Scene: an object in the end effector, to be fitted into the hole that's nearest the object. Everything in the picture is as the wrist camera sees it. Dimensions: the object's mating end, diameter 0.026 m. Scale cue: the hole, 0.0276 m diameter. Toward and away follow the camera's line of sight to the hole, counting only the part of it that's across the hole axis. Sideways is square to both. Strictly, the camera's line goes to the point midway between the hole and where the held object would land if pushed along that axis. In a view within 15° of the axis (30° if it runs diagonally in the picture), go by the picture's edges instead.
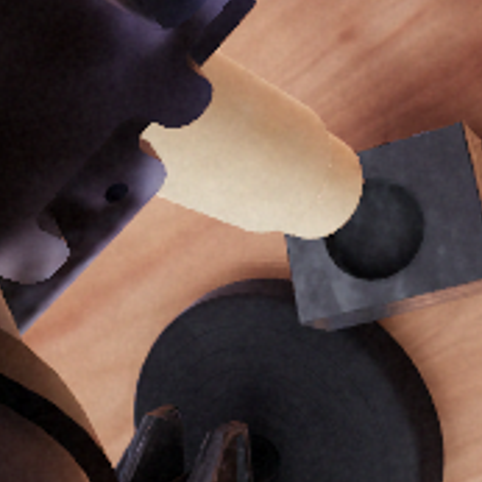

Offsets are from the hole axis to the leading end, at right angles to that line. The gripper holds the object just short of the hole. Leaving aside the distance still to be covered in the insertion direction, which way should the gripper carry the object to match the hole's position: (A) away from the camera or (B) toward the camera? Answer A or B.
B
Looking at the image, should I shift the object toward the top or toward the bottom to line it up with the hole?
Shift it toward the bottom of the image.
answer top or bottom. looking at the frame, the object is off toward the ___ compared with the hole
top
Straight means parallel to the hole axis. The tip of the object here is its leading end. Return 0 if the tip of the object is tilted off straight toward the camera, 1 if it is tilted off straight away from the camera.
0
